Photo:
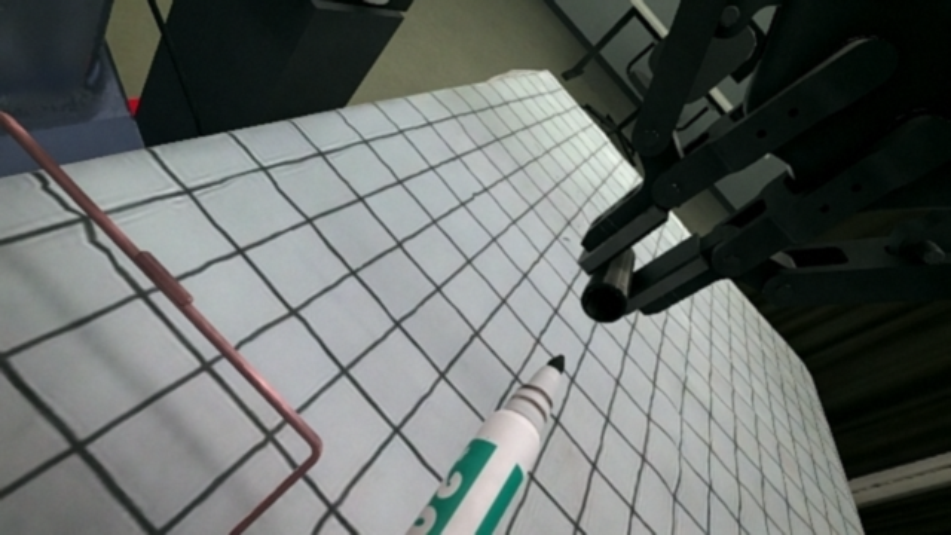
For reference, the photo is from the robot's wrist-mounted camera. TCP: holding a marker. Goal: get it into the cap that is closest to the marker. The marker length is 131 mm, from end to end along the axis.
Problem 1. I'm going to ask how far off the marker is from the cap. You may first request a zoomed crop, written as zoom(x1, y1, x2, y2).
zoom(470, 260, 640, 430)
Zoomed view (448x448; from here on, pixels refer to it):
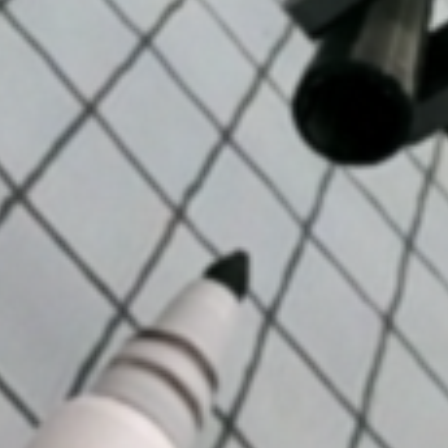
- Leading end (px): (243, 253)
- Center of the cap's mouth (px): (350, 116)
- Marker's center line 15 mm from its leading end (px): (186, 344)
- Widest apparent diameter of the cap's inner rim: 99 px
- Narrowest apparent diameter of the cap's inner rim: 83 px
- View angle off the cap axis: 29 degrees
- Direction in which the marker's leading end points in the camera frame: [0.54, -0.54, 0.65]
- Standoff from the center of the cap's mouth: 30 mm
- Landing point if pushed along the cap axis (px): (293, 130)
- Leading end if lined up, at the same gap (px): (309, 240)
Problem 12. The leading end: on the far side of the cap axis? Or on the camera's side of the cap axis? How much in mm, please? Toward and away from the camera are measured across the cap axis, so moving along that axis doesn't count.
Far side, 5 mm
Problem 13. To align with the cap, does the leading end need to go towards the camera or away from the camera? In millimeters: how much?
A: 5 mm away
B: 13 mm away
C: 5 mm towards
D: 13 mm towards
C
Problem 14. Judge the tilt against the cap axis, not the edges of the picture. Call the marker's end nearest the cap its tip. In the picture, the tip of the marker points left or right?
right
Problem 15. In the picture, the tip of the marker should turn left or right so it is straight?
left
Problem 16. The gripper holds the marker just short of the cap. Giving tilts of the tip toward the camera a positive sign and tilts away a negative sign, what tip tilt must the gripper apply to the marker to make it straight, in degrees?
-14°
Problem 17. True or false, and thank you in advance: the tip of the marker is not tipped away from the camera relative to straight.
True
